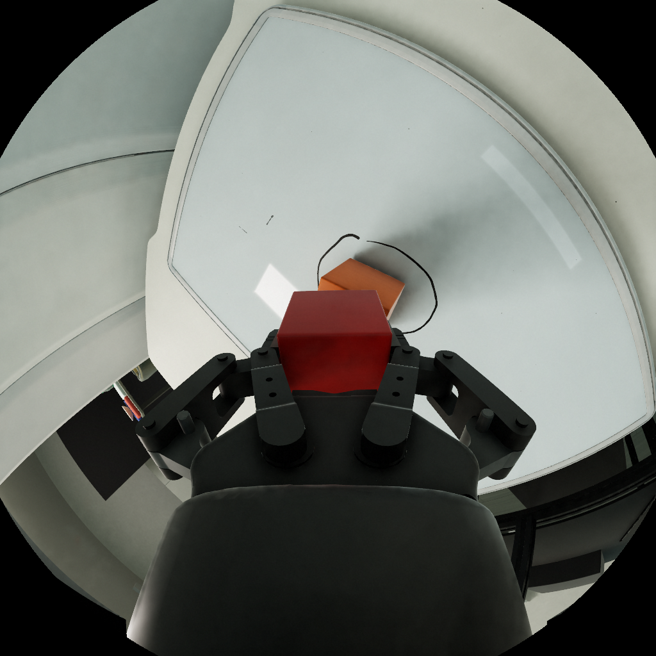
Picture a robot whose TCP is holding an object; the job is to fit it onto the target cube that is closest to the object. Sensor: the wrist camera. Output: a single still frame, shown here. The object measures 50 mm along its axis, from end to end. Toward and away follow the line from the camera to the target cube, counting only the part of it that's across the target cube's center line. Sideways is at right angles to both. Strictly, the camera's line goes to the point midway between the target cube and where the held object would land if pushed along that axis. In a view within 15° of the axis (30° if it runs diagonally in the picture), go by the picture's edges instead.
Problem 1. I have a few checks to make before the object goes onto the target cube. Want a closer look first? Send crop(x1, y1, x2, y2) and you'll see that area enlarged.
crop(240, 190, 470, 420)
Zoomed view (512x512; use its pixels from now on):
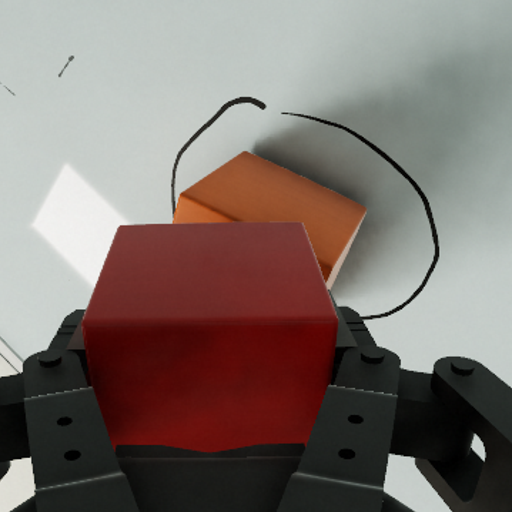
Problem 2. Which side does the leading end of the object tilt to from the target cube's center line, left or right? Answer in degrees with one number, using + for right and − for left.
-20
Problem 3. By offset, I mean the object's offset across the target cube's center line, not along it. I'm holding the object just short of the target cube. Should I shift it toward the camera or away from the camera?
I should shift it away from the camera.
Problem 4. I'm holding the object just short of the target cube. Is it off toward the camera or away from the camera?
It's off toward the camera.
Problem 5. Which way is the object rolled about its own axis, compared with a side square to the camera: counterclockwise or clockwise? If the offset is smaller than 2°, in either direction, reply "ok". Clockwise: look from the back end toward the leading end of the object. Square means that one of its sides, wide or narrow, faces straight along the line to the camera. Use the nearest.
ok
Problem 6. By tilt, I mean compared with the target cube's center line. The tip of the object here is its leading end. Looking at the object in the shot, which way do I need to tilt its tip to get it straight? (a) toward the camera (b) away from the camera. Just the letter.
a
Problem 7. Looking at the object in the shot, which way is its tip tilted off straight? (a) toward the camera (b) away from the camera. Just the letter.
b
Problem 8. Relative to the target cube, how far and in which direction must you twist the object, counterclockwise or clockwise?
Twist it 18° clockwise.
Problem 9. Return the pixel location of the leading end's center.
(212, 302)
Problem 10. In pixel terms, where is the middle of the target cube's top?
(229, 295)
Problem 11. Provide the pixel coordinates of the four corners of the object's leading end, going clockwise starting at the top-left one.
(117, 223), (303, 220), (293, 370), (133, 372)
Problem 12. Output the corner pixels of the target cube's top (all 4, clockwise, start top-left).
(178, 192), (332, 268), (274, 387), (146, 316)
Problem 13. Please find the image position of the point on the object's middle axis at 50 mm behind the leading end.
(211, 419)
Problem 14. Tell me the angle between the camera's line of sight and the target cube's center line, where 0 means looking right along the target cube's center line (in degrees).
38°
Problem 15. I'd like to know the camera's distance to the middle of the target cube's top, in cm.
17.4 cm
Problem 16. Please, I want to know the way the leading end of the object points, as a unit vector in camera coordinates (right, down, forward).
[0.03, -0.51, 0.86]
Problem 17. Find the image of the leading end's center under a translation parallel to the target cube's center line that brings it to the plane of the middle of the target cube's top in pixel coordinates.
(230, 282)
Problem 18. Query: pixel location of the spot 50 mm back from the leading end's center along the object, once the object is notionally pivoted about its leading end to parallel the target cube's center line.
(114, 406)
